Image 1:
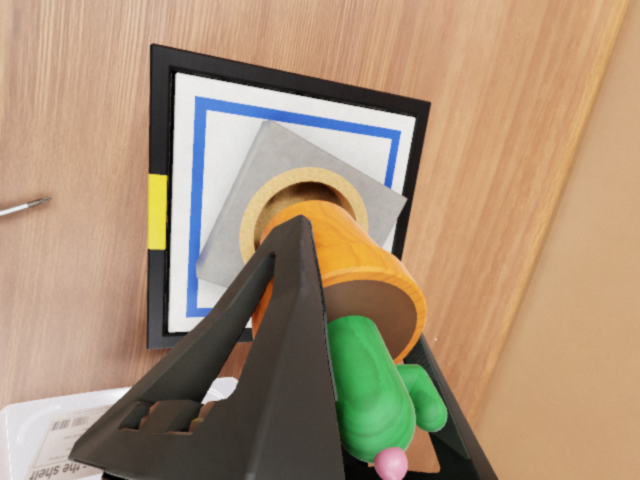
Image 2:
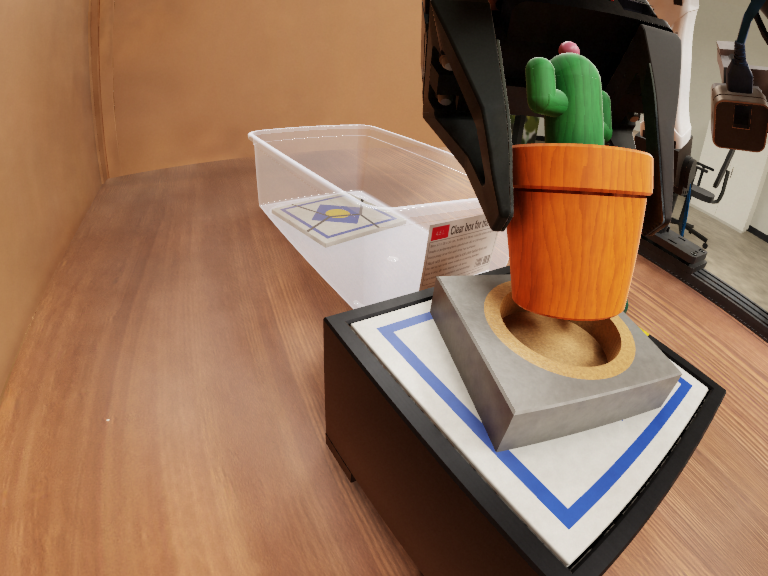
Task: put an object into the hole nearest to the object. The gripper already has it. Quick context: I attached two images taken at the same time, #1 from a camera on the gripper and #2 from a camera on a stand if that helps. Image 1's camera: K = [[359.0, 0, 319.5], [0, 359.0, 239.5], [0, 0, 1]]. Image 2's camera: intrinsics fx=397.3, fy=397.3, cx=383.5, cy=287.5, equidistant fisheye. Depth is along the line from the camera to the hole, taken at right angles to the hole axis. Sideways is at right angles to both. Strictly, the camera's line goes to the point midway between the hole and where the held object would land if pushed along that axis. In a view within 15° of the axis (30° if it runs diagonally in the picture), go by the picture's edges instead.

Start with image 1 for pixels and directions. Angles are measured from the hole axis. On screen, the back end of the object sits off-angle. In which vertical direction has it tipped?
Down
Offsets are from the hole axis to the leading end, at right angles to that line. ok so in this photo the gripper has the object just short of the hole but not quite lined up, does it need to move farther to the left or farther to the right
farther to the right
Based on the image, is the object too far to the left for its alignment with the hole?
Yes
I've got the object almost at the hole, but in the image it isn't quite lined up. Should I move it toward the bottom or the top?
top
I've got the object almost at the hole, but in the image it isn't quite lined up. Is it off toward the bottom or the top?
bottom
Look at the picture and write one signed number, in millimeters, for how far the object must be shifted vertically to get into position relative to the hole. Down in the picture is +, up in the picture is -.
-1.2 mm
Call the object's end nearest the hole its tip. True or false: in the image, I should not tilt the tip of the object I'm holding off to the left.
False
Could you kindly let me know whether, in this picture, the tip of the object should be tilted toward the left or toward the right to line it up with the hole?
The tip should be tilted toward the left.
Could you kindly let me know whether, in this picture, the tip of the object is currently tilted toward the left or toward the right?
The tip is tilted toward the right.
